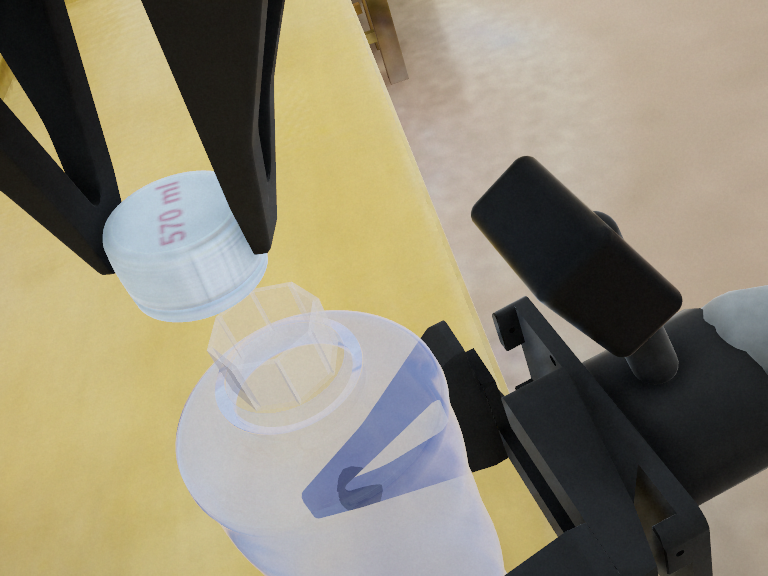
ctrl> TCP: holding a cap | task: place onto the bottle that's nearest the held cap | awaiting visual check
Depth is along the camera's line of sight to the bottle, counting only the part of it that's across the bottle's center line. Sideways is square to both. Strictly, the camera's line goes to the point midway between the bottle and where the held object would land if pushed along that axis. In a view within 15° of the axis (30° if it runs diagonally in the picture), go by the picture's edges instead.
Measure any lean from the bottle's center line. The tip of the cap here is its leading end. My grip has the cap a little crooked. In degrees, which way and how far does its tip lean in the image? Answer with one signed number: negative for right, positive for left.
5°

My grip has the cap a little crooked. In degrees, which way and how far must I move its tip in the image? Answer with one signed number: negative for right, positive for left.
-5°

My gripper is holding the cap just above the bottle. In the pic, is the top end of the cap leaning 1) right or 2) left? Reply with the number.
1

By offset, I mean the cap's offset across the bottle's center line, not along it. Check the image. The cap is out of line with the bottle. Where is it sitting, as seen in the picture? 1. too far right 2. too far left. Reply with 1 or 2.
2

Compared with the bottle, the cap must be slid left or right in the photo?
Right

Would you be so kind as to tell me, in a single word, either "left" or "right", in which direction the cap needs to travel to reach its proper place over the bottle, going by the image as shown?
right

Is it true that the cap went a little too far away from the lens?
Yes
